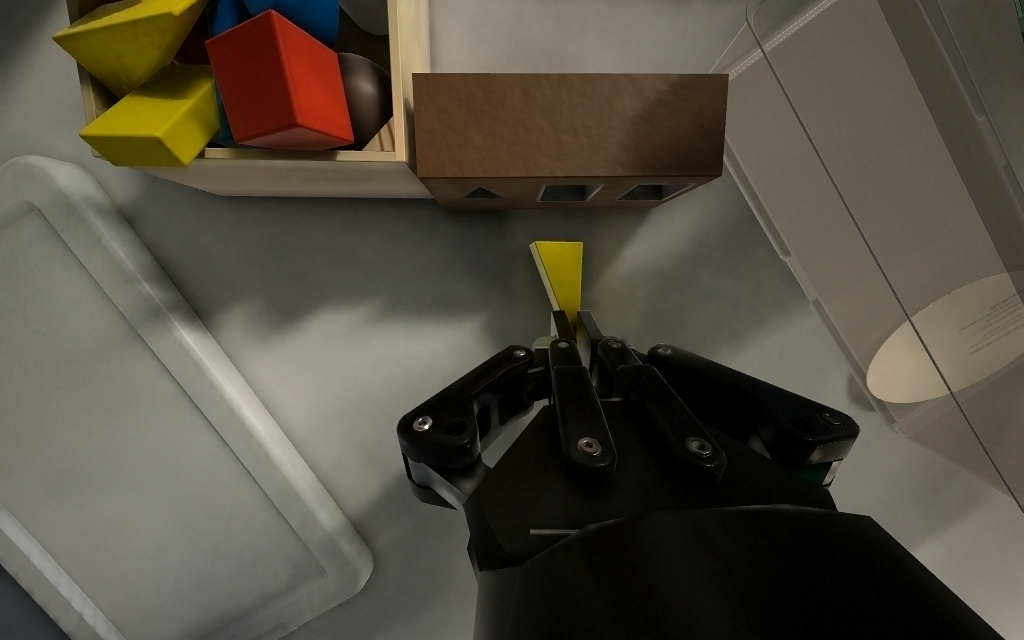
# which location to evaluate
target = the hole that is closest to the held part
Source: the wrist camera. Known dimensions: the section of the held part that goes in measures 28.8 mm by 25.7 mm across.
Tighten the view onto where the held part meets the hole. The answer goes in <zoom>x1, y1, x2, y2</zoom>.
<zoom>480, 140, 690, 350</zoom>
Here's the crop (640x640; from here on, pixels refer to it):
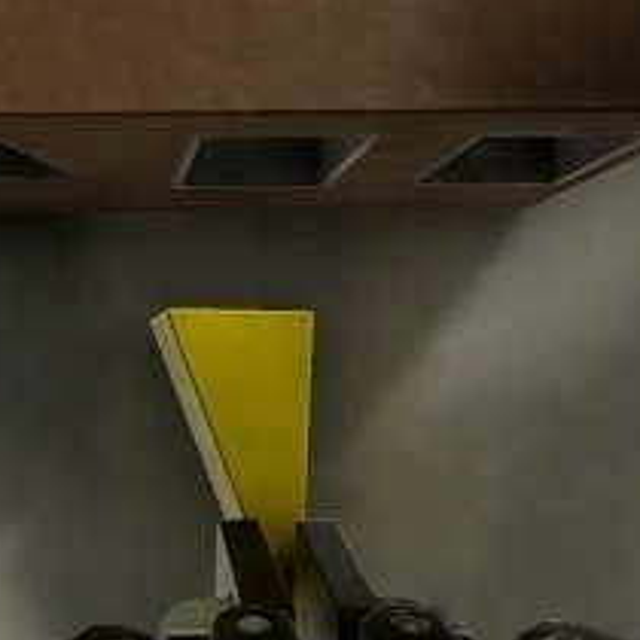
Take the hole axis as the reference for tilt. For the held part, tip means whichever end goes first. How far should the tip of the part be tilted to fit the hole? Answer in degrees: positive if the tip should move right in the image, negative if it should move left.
-2°
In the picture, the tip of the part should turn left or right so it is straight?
left
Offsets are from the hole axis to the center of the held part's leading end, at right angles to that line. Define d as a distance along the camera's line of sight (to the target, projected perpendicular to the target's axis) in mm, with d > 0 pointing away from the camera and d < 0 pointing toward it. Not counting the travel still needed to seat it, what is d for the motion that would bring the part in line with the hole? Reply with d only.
-5.2
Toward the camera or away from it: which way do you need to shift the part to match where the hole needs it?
Toward
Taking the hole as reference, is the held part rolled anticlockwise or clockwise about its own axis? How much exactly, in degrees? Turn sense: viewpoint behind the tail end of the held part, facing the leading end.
1 degree clockwise
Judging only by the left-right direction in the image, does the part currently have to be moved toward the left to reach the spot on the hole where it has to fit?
No
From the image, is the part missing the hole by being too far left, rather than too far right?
Yes
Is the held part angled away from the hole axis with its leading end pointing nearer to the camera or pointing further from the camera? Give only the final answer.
nearer
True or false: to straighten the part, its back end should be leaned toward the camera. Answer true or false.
true
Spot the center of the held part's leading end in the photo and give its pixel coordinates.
(225,315)
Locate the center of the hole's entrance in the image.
(266,164)
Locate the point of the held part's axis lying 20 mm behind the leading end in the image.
(222,424)
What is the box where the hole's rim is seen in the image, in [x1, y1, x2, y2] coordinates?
[179, 137, 369, 186]
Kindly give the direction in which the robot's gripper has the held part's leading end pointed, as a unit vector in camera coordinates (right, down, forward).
[0.01, -0.98, -0.18]
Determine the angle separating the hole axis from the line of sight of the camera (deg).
75
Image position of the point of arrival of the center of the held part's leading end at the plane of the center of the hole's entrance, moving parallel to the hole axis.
(225,174)
